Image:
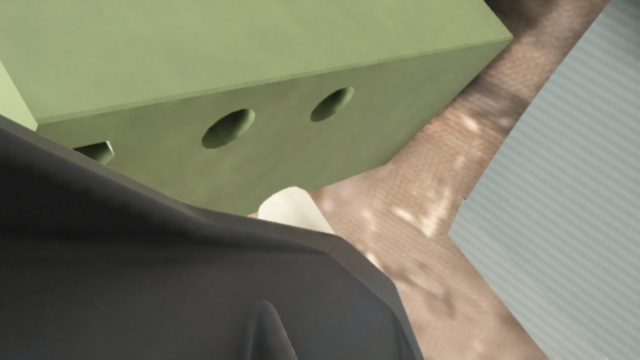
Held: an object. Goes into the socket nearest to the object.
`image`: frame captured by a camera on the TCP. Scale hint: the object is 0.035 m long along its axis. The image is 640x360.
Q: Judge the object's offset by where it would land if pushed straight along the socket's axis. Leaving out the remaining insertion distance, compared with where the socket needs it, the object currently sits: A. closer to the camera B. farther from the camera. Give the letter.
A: B

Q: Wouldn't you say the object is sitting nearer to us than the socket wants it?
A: No

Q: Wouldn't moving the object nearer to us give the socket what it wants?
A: Yes
